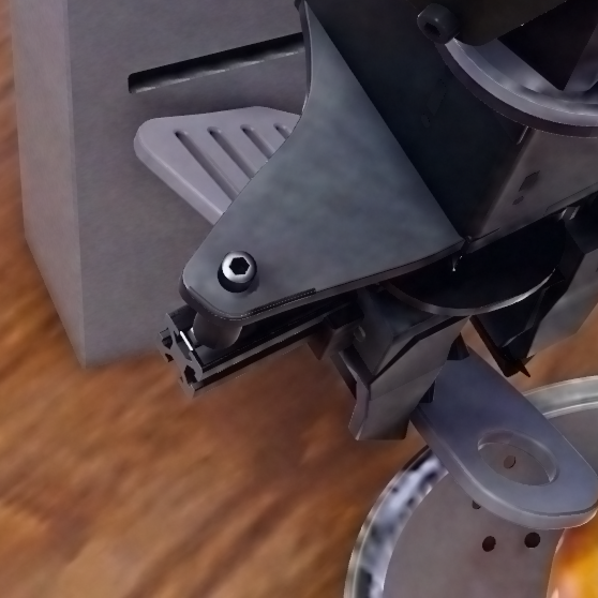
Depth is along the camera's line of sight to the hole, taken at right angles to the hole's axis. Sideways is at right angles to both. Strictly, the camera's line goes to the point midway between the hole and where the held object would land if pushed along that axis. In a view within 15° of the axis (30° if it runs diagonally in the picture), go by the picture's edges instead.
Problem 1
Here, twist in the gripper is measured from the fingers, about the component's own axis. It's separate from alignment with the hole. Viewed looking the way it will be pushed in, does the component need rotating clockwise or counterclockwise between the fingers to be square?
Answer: counterclockwise
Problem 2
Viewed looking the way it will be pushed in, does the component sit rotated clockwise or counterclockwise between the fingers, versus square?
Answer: clockwise
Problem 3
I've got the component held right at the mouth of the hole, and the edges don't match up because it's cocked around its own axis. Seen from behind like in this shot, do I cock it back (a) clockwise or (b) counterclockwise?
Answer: b
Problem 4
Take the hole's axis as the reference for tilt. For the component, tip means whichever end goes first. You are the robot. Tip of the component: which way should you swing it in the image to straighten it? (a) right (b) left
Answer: a
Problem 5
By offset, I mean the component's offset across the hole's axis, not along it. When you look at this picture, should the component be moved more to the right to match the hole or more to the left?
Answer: right
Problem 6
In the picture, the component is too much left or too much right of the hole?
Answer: Too much left
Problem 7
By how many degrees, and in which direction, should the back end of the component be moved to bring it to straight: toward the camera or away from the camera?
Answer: 5°, toward the camera
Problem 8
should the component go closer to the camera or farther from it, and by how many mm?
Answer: closer to the camera, 5.5 mm
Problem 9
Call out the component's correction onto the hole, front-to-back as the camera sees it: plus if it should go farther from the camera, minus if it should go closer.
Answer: -5.5 mm
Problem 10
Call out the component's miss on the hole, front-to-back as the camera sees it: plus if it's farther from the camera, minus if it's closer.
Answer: +5.5 mm
